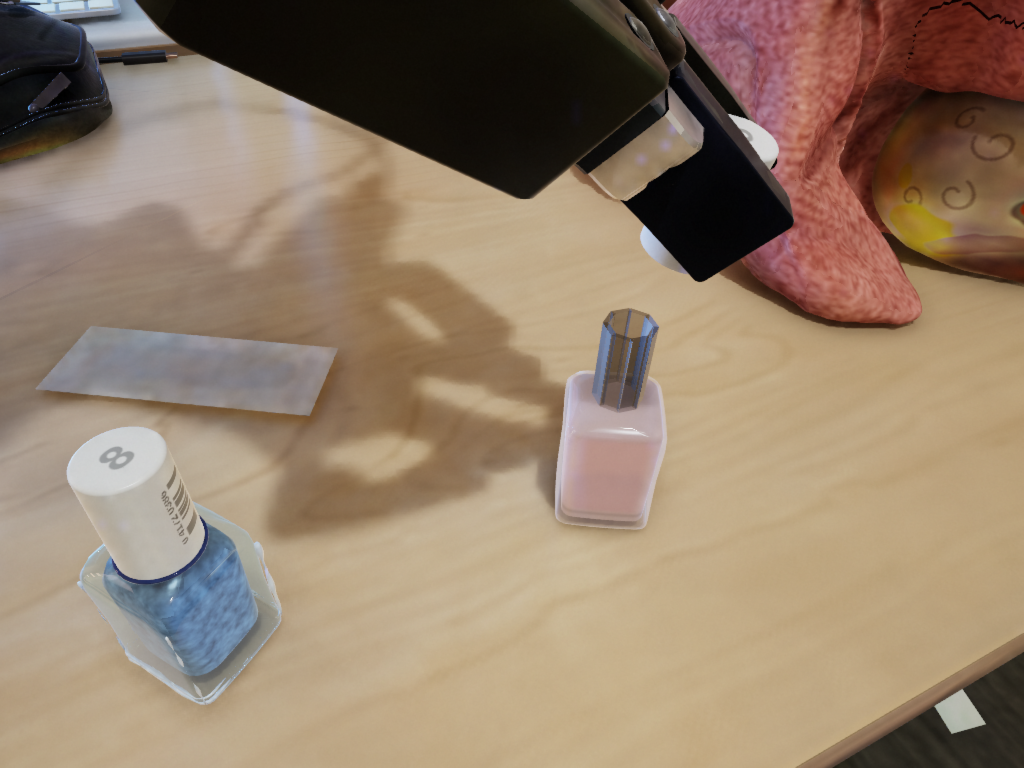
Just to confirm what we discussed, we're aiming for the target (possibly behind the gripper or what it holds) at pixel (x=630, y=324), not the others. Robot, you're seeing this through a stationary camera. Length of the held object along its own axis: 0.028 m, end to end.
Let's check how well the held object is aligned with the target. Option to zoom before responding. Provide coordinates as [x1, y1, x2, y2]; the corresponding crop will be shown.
[540, 220, 750, 430]
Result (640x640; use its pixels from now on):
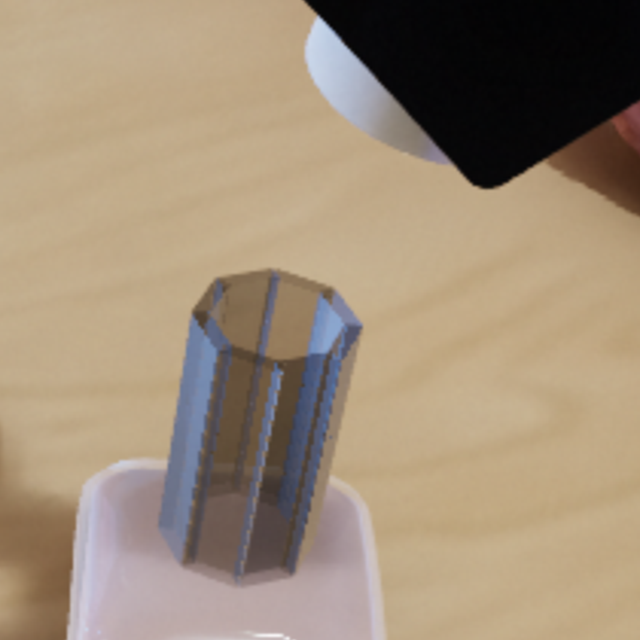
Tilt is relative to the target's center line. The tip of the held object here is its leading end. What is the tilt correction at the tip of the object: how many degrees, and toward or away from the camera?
2° toward the camera
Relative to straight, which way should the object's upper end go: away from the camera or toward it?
Its upper end should go away from the camera.
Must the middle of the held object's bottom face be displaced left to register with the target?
Yes
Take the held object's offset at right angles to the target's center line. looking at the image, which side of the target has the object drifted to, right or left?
right
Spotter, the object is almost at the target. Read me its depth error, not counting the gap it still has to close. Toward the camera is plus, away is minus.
+2.5 mm
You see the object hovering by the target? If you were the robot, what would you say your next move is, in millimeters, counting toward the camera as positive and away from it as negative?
-2.5 mm
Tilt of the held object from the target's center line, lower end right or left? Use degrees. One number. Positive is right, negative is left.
-13
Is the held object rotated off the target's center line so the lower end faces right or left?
Left
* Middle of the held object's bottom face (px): (423, 87)
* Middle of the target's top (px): (276, 318)
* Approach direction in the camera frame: [-0.03, 0.74, 0.67]
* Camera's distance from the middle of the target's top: 17.5 cm
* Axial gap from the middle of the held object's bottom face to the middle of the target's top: 24.1 mm
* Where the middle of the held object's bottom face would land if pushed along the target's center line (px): (365, 353)
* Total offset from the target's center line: 7.7 mm
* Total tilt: 13°
